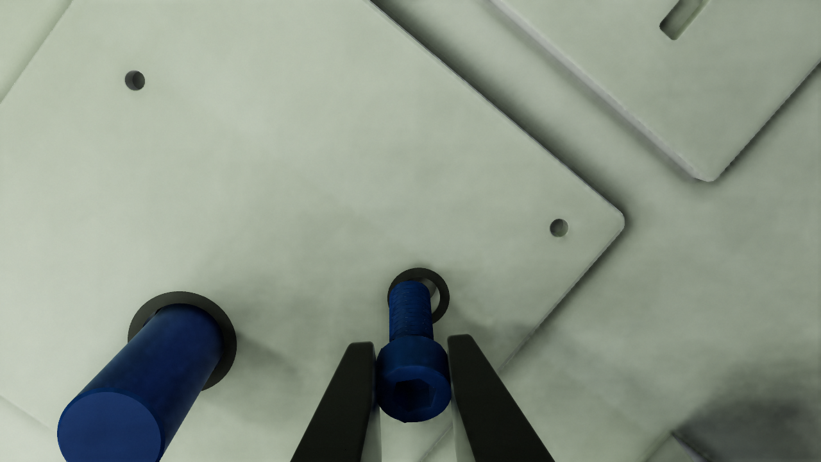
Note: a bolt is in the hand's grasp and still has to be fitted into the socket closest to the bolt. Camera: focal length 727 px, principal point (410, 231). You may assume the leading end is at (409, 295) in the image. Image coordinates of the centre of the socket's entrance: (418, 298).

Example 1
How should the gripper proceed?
Tilt the bolt's rear end 3° right and 18° closer to the camera, pivoting on its leading end. Move the bolt 1.7 mm right and 2.2 mm farther from the camera. Then push it straight in.
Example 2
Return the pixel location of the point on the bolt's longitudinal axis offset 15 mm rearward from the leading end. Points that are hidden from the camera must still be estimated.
(411, 343)
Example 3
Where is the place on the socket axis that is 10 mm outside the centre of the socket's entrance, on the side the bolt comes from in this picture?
(420, 313)
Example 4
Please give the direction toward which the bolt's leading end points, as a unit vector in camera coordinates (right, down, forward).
[-0.03, -0.50, 0.87]
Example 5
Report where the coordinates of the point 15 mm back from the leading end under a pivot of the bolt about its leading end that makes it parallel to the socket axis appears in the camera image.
(412, 320)
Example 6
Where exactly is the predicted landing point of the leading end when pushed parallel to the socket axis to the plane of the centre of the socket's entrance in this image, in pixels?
(408, 288)
